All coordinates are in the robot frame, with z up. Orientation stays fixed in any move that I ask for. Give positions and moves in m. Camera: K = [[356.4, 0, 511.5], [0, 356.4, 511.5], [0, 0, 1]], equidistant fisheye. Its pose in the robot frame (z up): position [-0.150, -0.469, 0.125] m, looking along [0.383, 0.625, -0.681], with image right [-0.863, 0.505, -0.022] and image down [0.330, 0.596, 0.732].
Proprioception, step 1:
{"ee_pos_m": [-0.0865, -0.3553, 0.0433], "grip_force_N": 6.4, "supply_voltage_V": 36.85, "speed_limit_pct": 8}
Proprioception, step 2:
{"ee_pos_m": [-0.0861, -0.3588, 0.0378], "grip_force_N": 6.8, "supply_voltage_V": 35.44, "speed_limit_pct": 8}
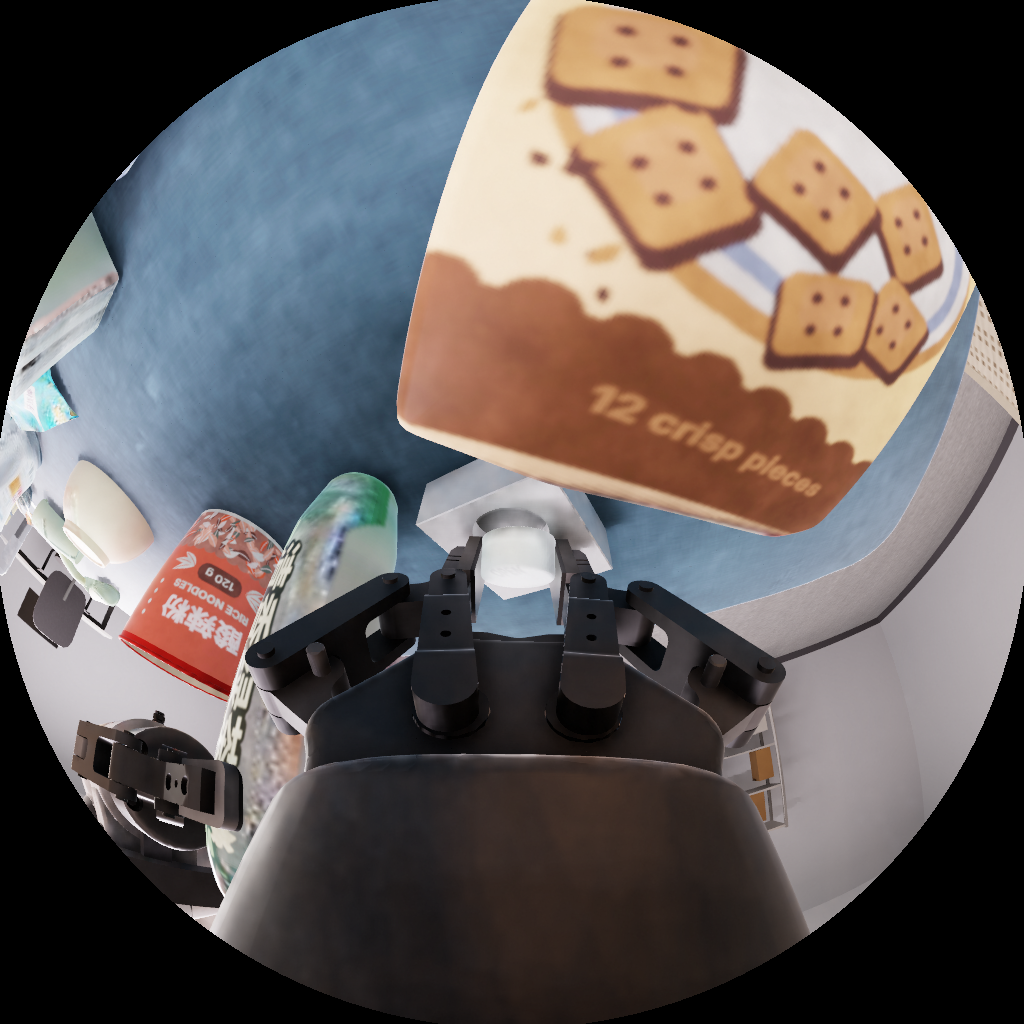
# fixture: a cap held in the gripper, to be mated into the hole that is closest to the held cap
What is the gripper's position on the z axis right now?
0.0378 m
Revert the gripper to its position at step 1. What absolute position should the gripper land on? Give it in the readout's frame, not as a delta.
[-0.0865, -0.3553, 0.0433]
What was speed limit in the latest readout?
8%
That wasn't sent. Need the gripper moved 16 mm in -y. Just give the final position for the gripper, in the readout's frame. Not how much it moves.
[-0.0861, -0.3748, 0.0378]
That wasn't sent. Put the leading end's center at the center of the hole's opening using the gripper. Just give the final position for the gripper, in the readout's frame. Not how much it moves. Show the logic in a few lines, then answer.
Now at [-0.0861, -0.3588, 0.0378]
Move by [0.0045, 0.0008, -0.0063]
x: -0.0861 + 0.0045 = -0.0816
y: -0.3588 + 0.0008 = -0.3580
z: 0.0378 - 0.0063 = 0.0315
Answer: [-0.0816, -0.3580, 0.0315]
